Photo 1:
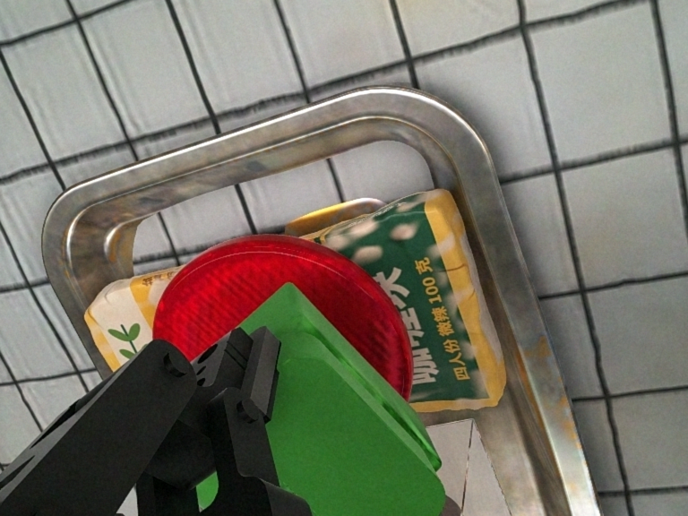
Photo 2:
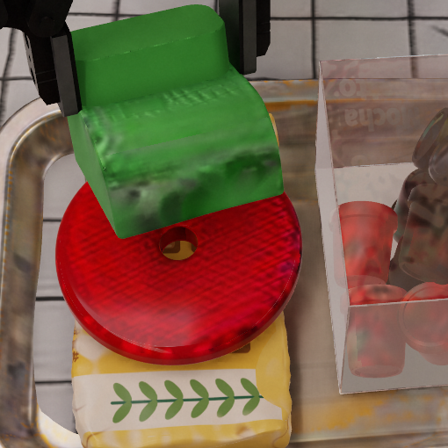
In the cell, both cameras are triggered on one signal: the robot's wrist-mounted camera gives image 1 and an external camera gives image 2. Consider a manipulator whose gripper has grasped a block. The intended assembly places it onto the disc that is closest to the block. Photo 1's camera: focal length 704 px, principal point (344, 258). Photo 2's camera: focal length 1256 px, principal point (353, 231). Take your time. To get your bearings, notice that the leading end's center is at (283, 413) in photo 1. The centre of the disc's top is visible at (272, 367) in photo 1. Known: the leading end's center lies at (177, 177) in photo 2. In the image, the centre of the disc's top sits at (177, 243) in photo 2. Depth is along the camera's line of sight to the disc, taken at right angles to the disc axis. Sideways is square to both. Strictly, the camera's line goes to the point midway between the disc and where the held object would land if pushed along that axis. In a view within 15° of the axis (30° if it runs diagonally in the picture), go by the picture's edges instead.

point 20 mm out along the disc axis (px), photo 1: (253, 400)
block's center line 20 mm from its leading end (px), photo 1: (289, 441)
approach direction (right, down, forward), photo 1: [0.23, -0.41, 0.88]
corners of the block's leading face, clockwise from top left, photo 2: (75, 161), (228, 121), (286, 194), (118, 241)
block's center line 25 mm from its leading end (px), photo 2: (169, 120)
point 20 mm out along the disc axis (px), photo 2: (173, 217)
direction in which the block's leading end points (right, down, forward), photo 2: [0.05, 0.83, 0.56]
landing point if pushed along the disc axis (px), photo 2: (182, 214)
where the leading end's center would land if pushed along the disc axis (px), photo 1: (307, 366)
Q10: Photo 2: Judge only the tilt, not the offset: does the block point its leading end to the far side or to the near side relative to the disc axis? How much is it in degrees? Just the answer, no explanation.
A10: 26.2° to the near side
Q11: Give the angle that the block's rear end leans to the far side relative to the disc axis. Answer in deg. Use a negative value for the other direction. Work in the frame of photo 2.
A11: 26.2
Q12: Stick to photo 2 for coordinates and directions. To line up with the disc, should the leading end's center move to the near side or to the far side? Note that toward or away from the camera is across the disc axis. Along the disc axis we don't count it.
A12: near side
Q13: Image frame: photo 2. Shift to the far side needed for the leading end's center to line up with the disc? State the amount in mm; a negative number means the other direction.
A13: -12.8
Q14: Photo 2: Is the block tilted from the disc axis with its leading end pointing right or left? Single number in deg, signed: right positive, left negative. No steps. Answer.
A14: 0.7
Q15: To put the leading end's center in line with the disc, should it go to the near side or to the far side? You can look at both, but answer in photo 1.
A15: far side
